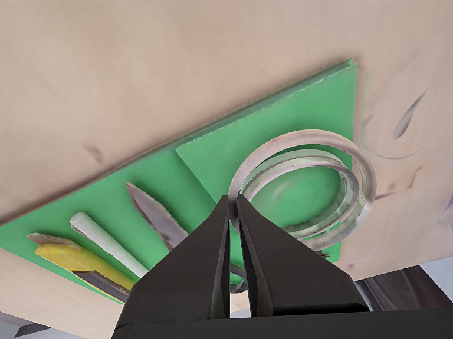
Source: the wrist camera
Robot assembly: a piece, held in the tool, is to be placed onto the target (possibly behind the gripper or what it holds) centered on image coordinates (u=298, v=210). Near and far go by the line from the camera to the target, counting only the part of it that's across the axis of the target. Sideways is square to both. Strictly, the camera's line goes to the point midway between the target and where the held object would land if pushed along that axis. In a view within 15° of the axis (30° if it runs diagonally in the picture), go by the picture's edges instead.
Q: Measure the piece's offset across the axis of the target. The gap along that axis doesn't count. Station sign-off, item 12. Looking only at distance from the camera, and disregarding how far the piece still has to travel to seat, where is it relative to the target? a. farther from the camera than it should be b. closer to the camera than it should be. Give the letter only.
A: b

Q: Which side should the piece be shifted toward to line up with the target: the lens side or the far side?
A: the far side

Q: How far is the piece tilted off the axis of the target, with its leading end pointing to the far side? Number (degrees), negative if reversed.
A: 8.9

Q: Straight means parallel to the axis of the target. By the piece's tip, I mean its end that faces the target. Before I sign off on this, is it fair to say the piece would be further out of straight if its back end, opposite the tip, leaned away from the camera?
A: No
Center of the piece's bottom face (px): (298, 198)
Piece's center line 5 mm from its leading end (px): (301, 203)
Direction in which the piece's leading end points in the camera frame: [-0.03, -0.46, 0.89]
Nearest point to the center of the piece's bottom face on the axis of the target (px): (303, 220)
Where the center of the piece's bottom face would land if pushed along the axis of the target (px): (293, 188)
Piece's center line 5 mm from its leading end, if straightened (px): (302, 204)
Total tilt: 9.1°
